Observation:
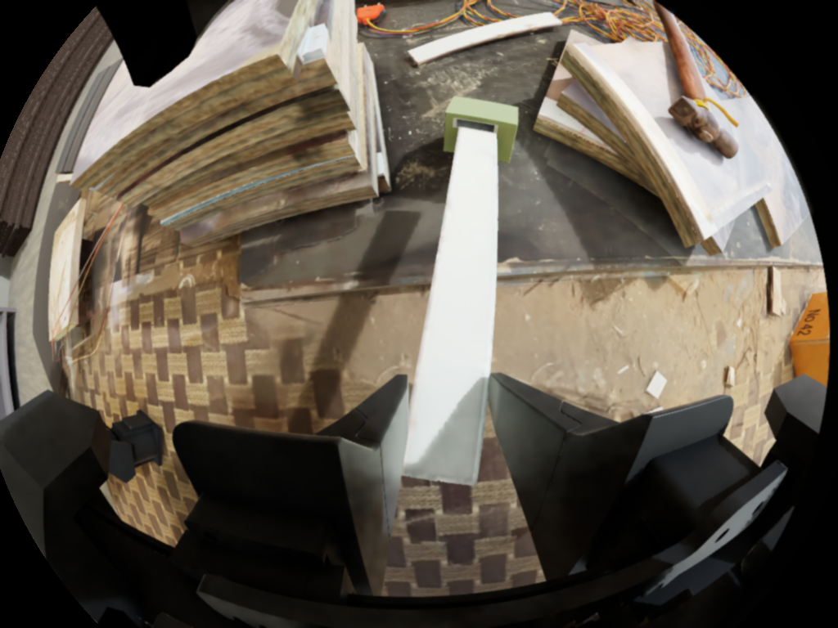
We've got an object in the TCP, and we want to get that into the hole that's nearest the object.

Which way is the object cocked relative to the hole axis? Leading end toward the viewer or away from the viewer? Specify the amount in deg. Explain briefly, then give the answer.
Leading end at (477, 132)
50 mm back along its center line: (474, 170)
If it were straight, that would be at (467, 168)
The difference has a component of 0.3 px away from the viewer
At about 1.31 px/mm, that's 0.3 / 1.31 = 0.2 mm
Its back end leans asin(0.2 / 50) = 0° that way
Final answer: 0°
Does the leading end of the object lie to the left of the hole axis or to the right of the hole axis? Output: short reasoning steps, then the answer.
Leading end at (477, 132), hole at (475, 125)
Gap along the axis ≈ 11.7 mm
Pushed straight in, it lands at (478, 126)
Its miss has a component of 3.7 px to the right
Scale that way ≈ 1.33 px/mm
Offset = 3.7 / 1.33 = 2.8 mm
Final answer: right
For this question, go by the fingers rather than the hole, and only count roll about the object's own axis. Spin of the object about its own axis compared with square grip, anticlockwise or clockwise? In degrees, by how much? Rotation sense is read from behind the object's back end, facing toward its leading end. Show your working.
Across its leading end, its midline runs from (458, 129) to (495, 136)
Square in the fingers, that would run from (458, 130) to (495, 136)
So it's rolled about 1° clockwise
Final answer: clockwise, 1°
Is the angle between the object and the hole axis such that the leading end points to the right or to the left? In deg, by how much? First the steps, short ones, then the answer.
Leading end at (477, 132)
50 mm back along its center line: (474, 170)
If it were straight, that would be at (467, 168)
The difference has a component of 7.0 px to the right
At about 1.65 px/mm, that's 7.0 / 1.65 = 4.2 mm
Its back end leans asin(4.2 / 50) = 5° that way, so its leading end points to the left
Final answer: left, 5°
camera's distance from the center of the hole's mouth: 24.8 cm
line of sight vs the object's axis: 28°
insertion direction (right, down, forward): [0.25, -0.85, 0.46]
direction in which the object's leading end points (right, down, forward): [0.17, -0.88, 0.45]
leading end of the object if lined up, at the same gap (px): (473, 132)
